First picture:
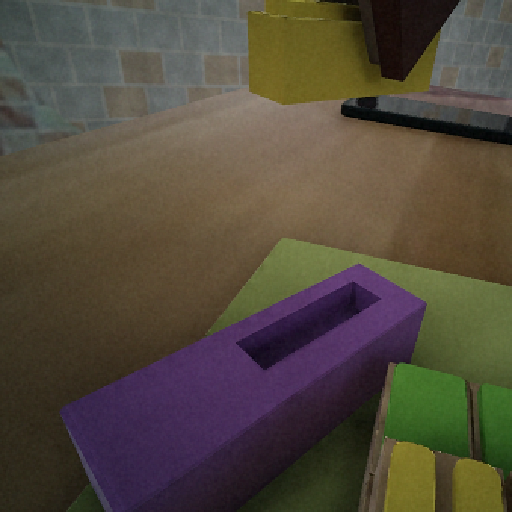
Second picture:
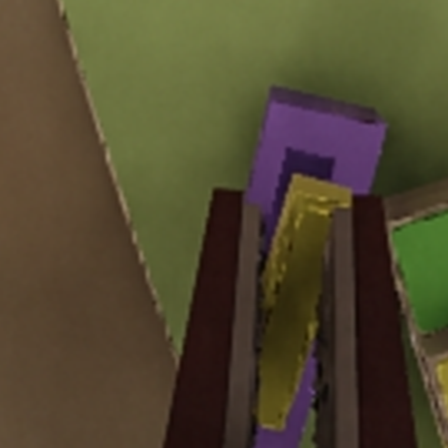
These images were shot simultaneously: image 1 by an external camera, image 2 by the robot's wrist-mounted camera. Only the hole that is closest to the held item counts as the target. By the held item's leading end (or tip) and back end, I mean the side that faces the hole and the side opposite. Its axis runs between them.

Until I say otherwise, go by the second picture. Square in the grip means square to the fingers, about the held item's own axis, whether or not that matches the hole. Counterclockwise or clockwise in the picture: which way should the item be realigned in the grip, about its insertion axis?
counterclockwise
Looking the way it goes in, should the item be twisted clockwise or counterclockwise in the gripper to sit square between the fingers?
It should be twisted counterclockwise in the gripper.
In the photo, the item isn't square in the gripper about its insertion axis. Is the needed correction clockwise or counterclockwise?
Counterclockwise
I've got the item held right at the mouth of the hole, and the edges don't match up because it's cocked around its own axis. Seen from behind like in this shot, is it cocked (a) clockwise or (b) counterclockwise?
a
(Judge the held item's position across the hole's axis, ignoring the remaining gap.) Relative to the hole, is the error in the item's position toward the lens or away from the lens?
Toward the lens
